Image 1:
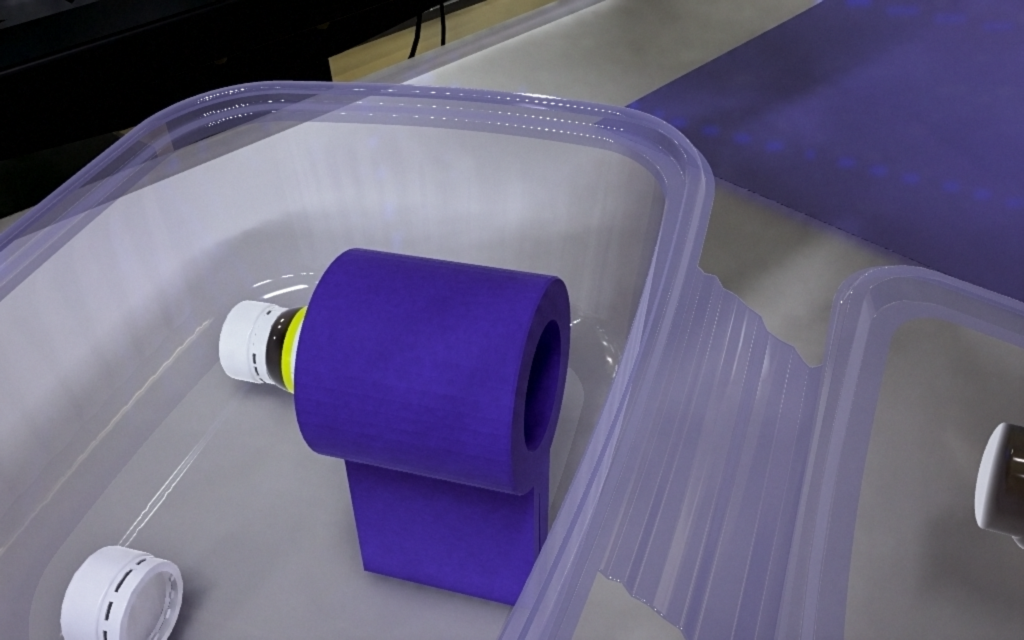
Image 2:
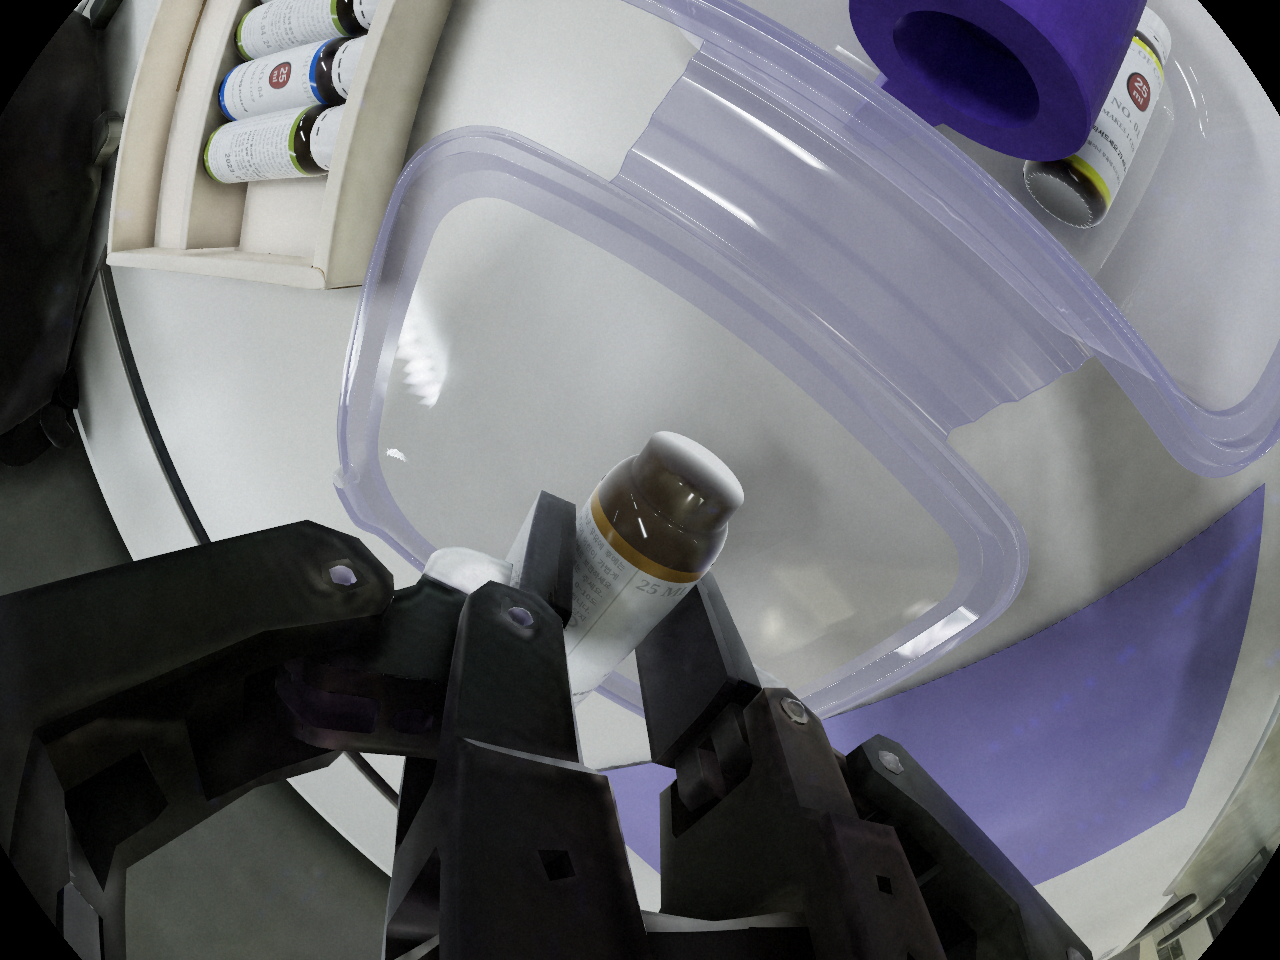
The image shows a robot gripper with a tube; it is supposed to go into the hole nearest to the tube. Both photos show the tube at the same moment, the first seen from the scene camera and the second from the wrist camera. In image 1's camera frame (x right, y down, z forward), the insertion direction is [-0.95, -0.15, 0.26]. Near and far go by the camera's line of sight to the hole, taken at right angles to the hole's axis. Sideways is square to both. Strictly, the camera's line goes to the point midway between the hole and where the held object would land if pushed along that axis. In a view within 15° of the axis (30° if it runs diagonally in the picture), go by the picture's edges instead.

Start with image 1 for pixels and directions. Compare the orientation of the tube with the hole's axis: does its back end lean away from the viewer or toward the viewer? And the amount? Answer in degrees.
Away, 3°

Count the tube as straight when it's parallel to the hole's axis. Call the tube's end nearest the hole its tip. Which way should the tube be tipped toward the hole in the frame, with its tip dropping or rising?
dropping

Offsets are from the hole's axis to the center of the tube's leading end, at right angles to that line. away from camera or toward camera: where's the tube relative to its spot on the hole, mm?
away from camera, 2.7 mm

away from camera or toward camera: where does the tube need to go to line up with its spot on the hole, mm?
toward camera, 2.7 mm
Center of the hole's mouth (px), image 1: [543, 385]
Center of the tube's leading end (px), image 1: [993, 475]
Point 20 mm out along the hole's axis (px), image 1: [650, 404]
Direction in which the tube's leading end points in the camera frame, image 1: [-0.95, -0.22, 0.22]
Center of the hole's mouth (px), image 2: [965, 71]
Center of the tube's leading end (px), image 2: [698, 468]
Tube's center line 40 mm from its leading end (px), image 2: [585, 613]
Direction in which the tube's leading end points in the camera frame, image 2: [0.51, -0.72, -0.48]
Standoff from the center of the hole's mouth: 77.3 mm
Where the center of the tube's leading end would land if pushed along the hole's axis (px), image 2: [960, 81]
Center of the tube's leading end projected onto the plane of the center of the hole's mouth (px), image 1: [544, 396]
